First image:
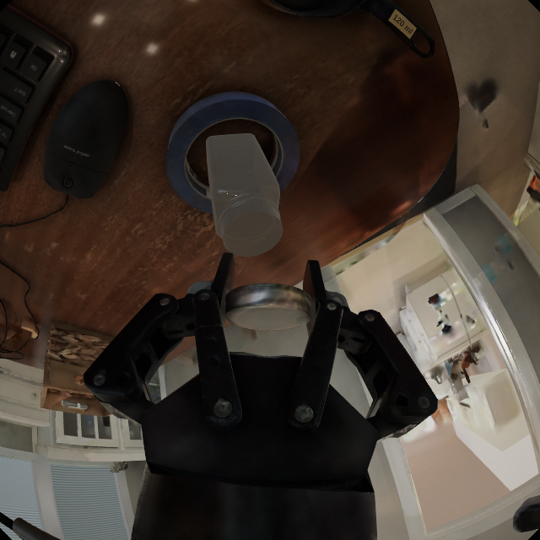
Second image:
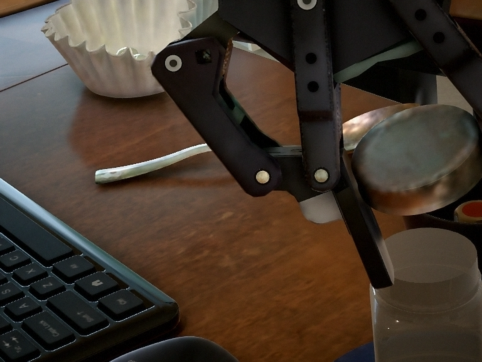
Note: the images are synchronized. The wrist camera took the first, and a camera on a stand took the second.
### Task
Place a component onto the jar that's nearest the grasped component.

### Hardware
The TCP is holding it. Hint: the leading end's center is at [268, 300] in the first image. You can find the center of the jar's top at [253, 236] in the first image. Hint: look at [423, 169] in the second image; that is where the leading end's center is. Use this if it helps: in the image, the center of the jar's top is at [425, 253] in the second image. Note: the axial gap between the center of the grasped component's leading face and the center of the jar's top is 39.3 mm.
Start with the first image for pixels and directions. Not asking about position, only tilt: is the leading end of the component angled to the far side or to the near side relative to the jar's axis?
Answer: Near side

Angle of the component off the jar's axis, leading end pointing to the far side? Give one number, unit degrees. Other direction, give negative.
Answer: -5.7

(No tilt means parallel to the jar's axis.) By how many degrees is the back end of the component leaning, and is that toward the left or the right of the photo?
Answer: 16.1°, toward the left.

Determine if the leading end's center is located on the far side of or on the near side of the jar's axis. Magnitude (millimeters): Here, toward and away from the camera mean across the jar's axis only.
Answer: 8.6 mm to the far side
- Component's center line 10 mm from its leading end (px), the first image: [267, 318]
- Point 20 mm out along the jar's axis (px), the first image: [260, 262]
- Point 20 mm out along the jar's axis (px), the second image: [422, 205]
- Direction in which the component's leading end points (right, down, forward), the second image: [0.38, 0.74, 0.56]
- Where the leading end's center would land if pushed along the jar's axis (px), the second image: [428, 267]
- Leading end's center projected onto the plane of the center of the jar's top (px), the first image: [253, 246]

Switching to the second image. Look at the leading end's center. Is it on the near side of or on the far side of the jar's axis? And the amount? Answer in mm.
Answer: 8.7 mm to the near side

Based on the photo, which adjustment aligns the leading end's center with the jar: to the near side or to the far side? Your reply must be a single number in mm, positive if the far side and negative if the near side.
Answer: +8.7
